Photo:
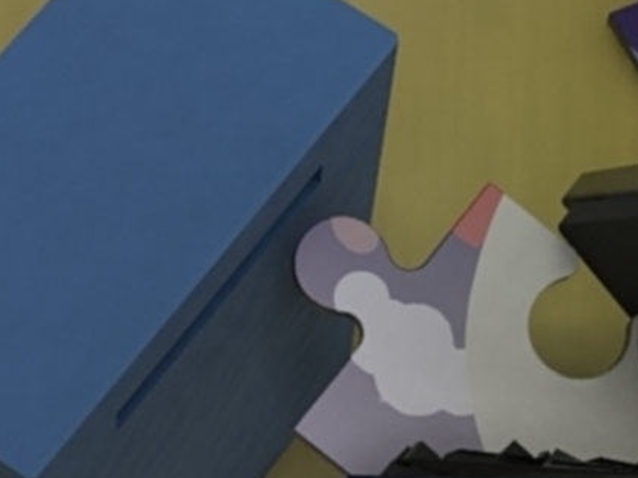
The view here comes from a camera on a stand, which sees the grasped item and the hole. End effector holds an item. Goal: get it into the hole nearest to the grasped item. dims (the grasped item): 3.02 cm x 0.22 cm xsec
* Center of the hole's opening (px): (221, 295)
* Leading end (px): (302, 235)
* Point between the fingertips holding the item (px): (527, 407)
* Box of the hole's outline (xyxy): [116, 163, 322, 432]
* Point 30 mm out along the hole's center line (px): (497, 474)
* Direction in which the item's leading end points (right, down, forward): [-0.78, -0.62, 0.02]
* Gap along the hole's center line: 1 mm
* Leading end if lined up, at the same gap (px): (233, 302)
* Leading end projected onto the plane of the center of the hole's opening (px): (291, 227)

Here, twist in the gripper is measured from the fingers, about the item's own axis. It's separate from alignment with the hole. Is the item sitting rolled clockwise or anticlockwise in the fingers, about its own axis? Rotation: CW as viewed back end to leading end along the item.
Anticlockwise

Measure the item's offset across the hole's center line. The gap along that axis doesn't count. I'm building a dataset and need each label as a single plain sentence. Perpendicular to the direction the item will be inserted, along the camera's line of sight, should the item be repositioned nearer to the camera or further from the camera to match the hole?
It should be repositioned nearer to the camera.

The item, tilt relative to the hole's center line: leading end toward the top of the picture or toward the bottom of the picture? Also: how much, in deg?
6 degrees up

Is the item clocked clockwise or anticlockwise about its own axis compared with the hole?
Anticlockwise

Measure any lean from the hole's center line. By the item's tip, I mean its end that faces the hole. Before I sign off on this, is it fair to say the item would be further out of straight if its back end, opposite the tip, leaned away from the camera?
Yes

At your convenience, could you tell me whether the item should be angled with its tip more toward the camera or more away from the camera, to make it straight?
Away
